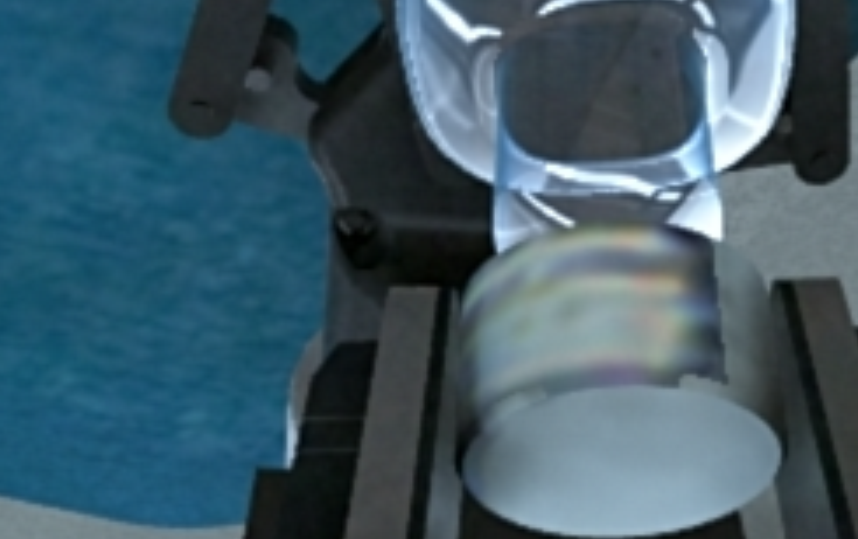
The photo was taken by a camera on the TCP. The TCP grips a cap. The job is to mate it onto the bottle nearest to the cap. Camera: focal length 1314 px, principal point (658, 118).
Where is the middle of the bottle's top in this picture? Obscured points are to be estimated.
(608, 237)
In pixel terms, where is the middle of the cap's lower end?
(616, 314)
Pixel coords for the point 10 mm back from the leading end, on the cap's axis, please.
(620, 396)
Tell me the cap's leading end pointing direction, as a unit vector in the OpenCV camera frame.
[-0.07, -0.75, 0.65]
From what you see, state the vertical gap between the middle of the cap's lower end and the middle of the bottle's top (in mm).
8 mm
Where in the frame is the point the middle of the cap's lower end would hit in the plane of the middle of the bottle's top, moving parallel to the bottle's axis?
(612, 252)
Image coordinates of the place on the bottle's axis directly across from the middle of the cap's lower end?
(612, 299)
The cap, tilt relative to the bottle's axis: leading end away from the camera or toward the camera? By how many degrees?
Toward, 1°
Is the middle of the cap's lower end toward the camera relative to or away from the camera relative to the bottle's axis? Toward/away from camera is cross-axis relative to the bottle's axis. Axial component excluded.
Away
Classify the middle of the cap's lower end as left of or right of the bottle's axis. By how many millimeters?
0 mm
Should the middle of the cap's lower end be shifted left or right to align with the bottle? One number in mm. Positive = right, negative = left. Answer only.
0
